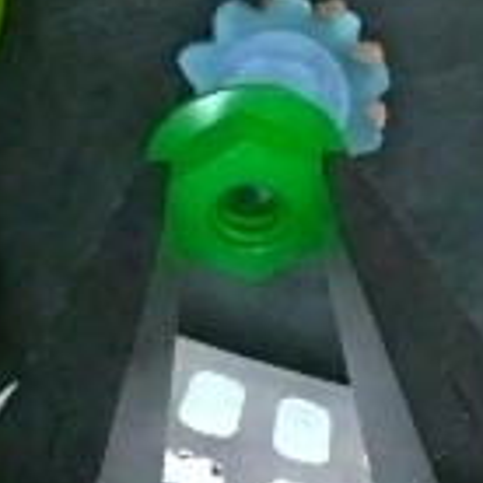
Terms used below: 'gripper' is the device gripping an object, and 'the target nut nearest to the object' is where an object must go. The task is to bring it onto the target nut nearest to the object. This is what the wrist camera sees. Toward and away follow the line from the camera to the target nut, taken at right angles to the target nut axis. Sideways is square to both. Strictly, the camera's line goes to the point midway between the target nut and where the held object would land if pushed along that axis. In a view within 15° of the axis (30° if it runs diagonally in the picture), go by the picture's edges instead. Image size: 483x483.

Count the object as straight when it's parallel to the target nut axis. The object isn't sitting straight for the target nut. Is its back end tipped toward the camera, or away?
Away
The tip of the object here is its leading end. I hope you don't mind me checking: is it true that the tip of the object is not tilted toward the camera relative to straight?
No
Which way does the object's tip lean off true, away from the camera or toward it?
Toward
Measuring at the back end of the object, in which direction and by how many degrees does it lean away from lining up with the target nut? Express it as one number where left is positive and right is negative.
-16°
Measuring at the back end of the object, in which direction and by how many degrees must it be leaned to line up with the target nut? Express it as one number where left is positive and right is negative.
+16°
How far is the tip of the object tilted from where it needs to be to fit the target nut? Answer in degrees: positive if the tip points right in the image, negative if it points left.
-16°
